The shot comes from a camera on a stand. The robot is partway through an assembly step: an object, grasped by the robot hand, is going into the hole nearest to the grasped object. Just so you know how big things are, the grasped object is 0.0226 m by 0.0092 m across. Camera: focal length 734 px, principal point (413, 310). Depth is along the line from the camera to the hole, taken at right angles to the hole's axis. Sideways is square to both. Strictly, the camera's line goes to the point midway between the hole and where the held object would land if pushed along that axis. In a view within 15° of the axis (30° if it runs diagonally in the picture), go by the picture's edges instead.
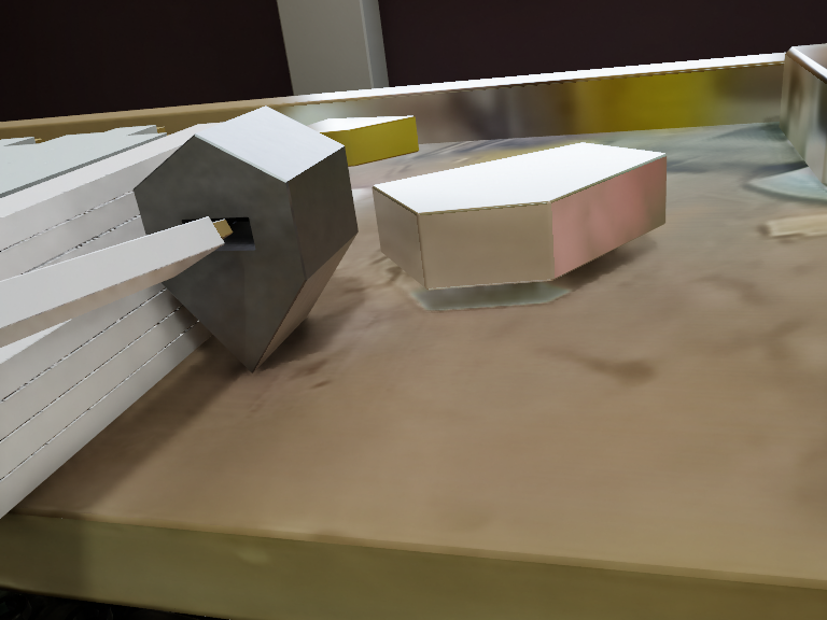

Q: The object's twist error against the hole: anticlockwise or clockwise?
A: The twist error is anticlockwise.
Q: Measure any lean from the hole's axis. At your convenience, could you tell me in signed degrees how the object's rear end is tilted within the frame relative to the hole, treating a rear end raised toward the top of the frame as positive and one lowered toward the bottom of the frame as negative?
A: +7.6°
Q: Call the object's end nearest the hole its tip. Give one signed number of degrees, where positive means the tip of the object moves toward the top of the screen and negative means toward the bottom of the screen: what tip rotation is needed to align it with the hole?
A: 7.6
